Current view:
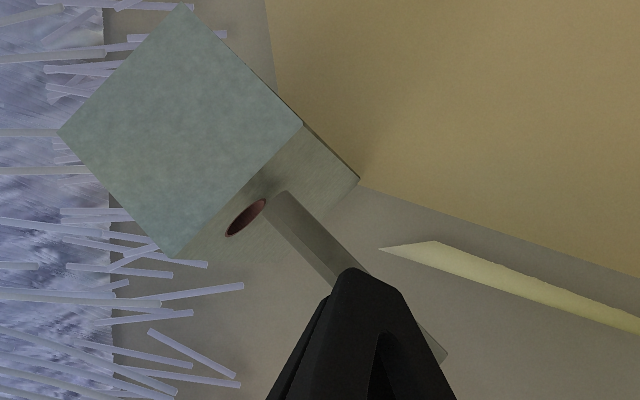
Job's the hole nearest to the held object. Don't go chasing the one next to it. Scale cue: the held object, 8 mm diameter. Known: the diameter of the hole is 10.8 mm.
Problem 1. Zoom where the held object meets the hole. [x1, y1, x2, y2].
[190, 140, 370, 320]
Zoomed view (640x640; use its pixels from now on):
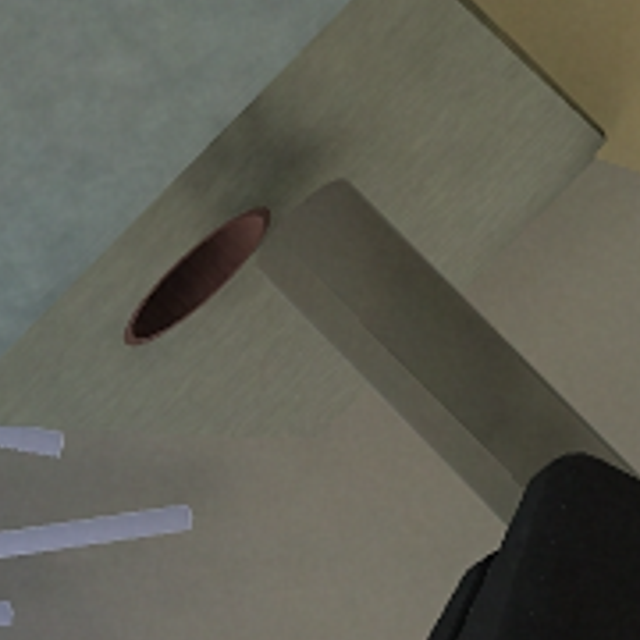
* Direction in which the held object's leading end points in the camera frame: [-0.70, -0.70, 0.18]
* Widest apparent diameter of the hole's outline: 174 px
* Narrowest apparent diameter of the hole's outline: 44 px
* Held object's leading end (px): (299, 221)
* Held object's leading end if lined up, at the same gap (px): (218, 299)
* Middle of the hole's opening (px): (198, 277)
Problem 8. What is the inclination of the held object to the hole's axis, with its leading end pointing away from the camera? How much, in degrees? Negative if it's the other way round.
-2
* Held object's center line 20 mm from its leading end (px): (523, 449)
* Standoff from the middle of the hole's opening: 2.0 mm
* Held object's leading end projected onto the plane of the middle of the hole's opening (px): (278, 199)
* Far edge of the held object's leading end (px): (307, 232)
